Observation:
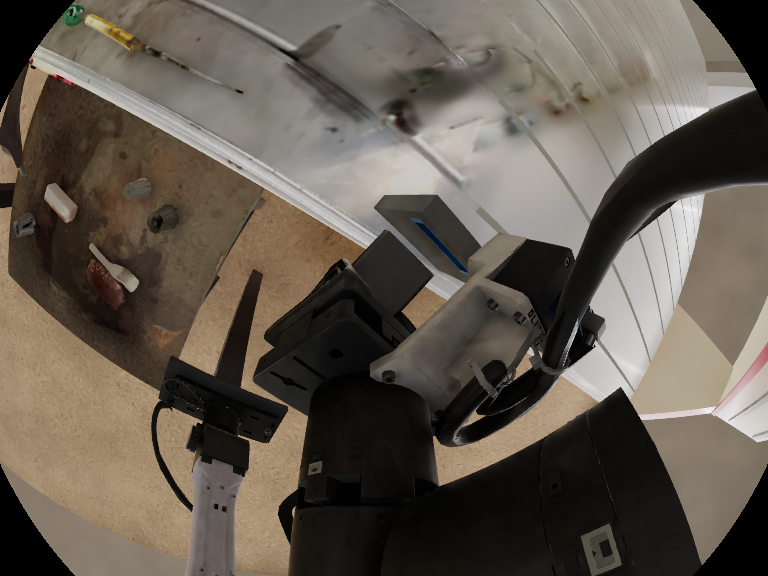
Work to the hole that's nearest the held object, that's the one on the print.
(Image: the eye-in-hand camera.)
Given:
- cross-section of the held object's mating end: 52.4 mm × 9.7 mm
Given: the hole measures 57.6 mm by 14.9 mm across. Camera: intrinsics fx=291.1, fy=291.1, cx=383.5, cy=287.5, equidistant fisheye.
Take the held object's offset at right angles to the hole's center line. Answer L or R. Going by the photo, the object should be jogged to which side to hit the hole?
R
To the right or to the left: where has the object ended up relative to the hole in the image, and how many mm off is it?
To the left, 16.9 mm
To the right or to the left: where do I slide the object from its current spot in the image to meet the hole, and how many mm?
To the right, 16.9 mm
